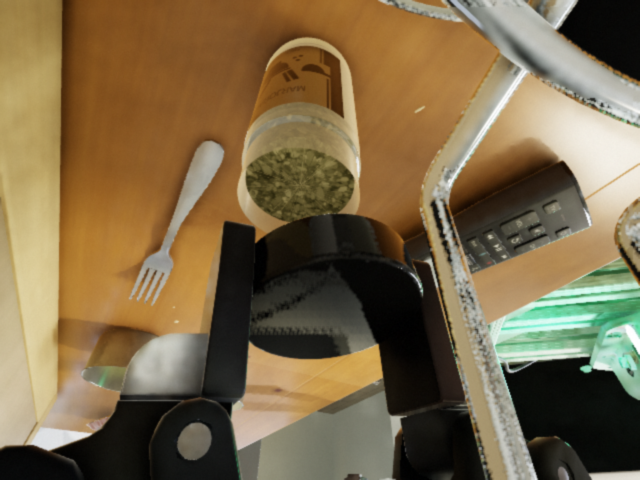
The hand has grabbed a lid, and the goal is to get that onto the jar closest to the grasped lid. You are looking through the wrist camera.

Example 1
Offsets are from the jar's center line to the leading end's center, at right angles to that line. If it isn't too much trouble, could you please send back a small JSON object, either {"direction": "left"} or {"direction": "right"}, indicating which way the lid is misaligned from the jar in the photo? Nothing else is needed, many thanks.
{"direction": "right"}
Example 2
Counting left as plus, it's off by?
-8.5 mm
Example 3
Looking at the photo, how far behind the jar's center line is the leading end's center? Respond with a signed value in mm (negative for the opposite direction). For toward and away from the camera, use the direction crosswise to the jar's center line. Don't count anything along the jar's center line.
0.4
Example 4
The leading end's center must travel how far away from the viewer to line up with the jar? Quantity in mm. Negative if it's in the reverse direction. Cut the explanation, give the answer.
-0.4
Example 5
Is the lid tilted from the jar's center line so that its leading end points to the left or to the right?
Left
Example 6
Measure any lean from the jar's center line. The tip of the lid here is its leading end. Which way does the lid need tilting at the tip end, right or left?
Right
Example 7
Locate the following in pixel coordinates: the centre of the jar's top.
(300, 185)
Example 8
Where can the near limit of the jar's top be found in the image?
(300, 136)
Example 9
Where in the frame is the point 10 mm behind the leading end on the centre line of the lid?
(330, 308)
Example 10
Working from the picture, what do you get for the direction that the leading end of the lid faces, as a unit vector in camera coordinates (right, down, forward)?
[-0.14, -0.71, 0.69]
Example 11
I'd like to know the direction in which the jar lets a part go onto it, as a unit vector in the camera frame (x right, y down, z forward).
[0.01, -0.74, 0.67]
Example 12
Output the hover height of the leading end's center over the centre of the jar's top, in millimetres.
37.3
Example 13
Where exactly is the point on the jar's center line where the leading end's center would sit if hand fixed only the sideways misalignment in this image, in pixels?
(292, 274)
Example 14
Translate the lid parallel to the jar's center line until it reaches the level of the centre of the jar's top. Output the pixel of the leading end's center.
(325, 187)
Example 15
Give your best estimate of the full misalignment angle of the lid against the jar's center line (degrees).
8.8
